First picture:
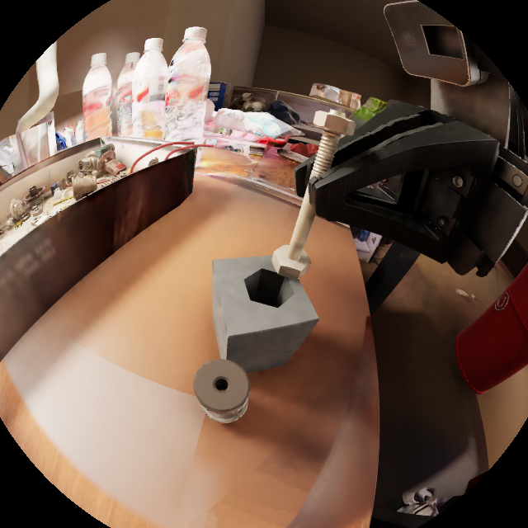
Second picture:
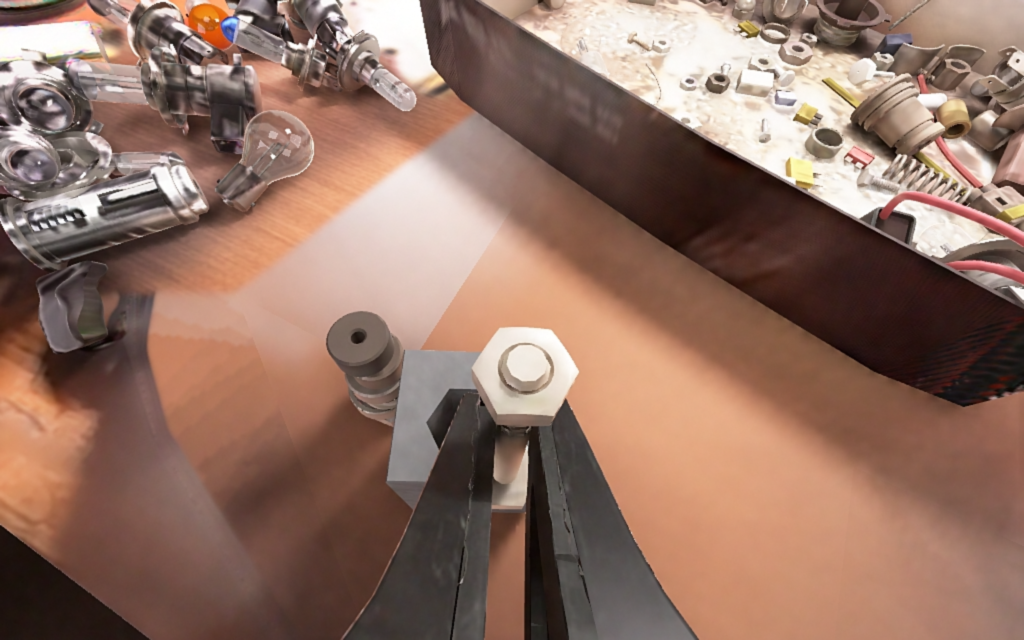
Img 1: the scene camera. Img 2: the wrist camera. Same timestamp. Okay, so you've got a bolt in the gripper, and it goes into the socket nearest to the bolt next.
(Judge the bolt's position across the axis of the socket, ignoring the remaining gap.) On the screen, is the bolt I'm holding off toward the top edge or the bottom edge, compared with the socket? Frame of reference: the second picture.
bottom
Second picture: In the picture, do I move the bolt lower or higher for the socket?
Move it higher in the picture.
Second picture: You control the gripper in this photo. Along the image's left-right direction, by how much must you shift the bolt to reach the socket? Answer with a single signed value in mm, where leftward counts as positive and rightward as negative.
+9 mm
